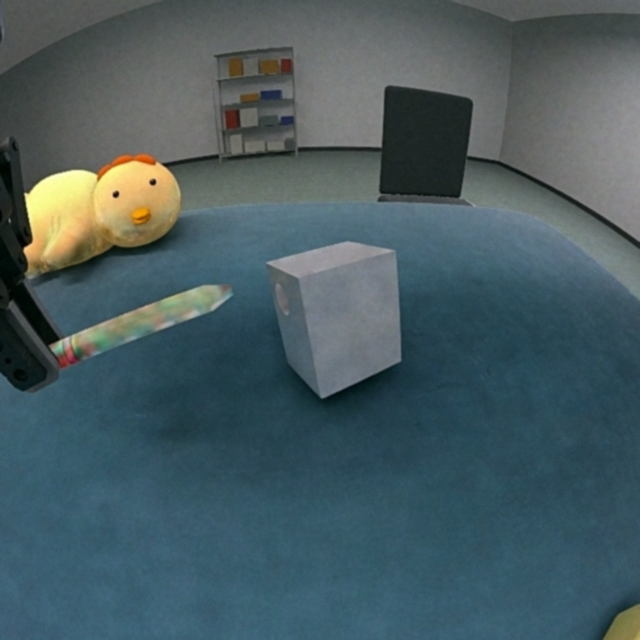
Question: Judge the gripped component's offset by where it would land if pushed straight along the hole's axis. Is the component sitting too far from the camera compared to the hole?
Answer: No
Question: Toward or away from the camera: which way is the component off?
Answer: Toward the camera
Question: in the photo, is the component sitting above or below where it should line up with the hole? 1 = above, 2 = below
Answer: 1
